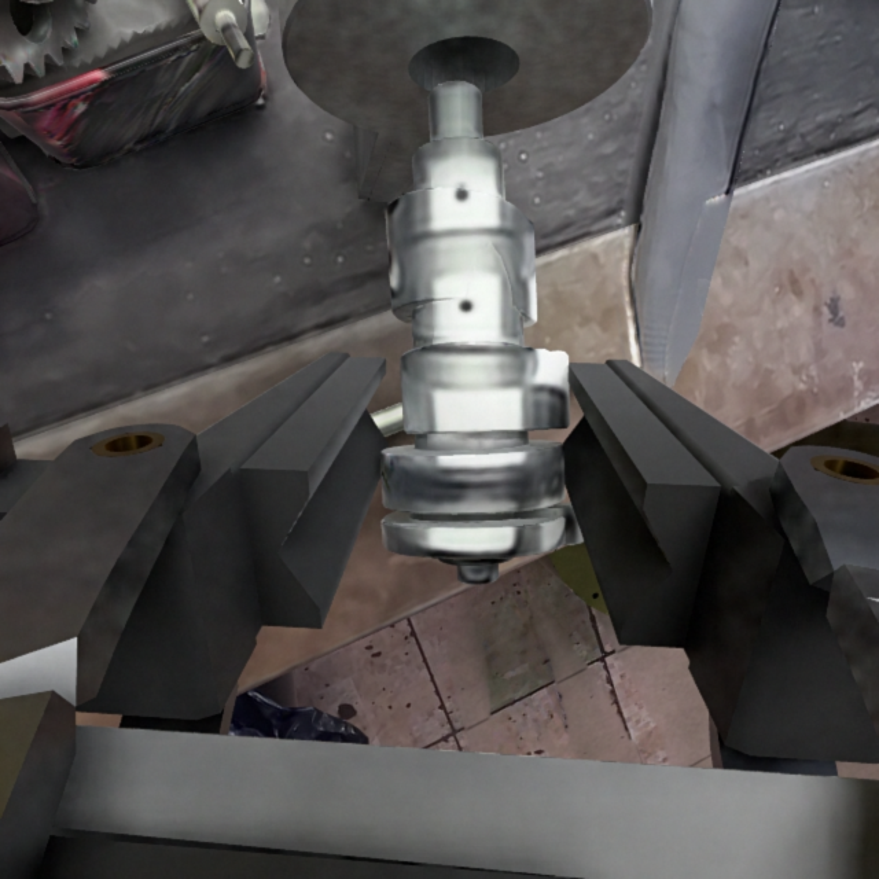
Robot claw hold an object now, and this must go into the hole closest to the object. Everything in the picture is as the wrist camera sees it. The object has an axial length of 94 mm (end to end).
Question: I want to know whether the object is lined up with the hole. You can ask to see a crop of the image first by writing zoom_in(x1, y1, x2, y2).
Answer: zoom_in(170, 0, 710, 540)
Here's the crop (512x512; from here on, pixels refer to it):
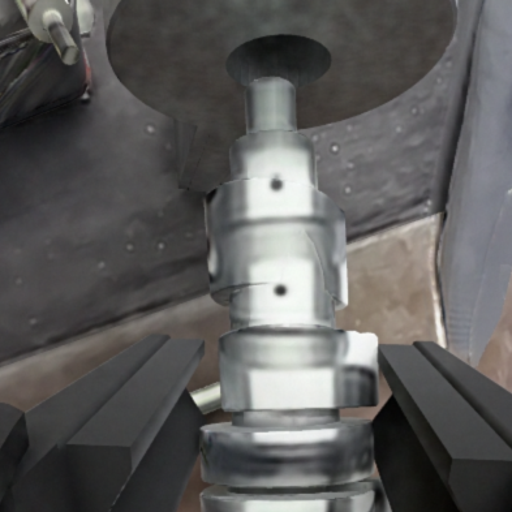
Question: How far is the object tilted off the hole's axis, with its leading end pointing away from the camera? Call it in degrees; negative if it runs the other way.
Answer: 4
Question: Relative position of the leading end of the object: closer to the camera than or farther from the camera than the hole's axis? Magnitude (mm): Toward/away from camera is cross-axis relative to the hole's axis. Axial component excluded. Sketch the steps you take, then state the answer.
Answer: Leading end at (269, 89), hole at (278, 65)
Gap along the axis ≈ 1.6 mm
Pushed straight in, it lands at (269, 81)
Its miss has a component of 15.1 px farther from the camera
Scale that way ≈ 2.74 px/mm
Offset = 15.1 / 2.74 = 5.5 mm
Answer: farther, 5.5 mm
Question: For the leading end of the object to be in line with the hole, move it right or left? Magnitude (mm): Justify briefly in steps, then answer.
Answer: Leading end at (269, 89), hole at (278, 65)
Gap along the axis ≈ 1.6 mm
Pushed straight in, it lands at (269, 81)
Its miss has a component of 9.7 px left
Scale that way ≈ 5.25 px/mm
Offset = 9.7 / 5.25 = 1.8 mm
Answer: right, 1.8 mm
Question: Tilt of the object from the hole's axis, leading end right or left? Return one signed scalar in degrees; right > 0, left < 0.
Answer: 0
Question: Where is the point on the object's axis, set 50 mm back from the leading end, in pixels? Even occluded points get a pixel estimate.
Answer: (279, 345)
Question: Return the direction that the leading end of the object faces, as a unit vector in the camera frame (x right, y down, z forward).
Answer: [-0.04, -1.00, -0.07]
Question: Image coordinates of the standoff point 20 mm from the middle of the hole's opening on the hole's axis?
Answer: (282, 179)
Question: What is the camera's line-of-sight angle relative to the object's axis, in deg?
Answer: 61°
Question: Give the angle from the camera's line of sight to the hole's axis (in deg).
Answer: 64°
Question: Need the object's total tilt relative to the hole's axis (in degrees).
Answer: 4°
